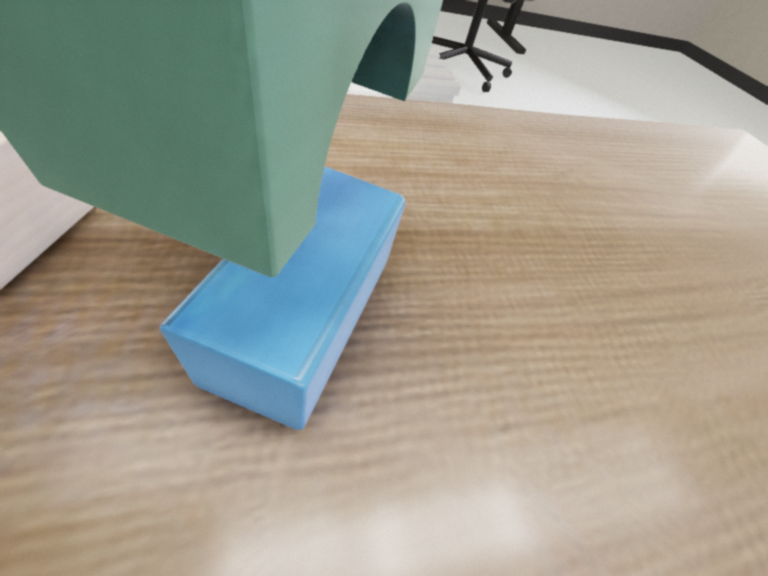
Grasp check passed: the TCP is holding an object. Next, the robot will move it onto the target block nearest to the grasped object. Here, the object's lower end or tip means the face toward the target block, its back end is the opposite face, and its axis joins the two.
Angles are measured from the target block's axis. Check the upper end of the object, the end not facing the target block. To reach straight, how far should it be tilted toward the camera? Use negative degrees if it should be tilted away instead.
-2°
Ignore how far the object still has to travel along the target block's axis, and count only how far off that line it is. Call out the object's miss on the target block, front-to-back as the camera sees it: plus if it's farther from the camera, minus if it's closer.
+3 mm
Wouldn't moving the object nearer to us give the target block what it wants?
Yes
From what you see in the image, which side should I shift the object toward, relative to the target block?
The right
